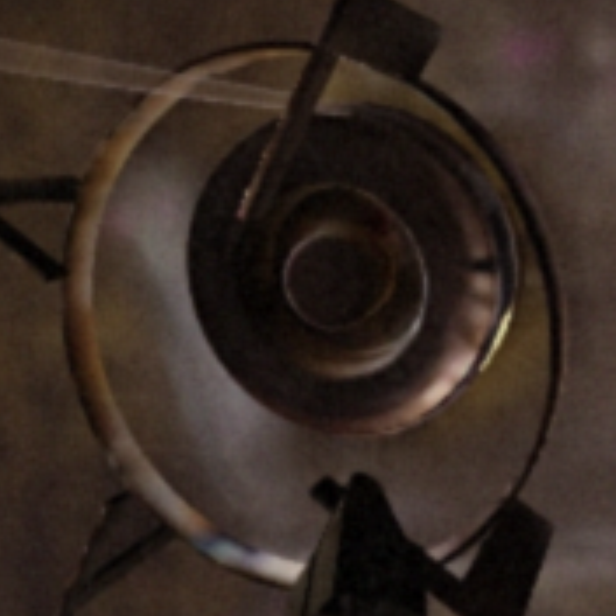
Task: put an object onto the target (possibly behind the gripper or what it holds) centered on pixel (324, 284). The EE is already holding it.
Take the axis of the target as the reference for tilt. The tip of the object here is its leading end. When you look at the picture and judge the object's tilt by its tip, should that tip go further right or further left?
The tip should go further left.
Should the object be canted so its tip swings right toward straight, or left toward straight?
Left
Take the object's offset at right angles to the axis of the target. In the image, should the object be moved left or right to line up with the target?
Left
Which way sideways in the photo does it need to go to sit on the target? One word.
left
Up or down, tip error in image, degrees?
Down 5°
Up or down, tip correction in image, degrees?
Up 5°
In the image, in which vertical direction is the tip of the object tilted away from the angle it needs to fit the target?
Down
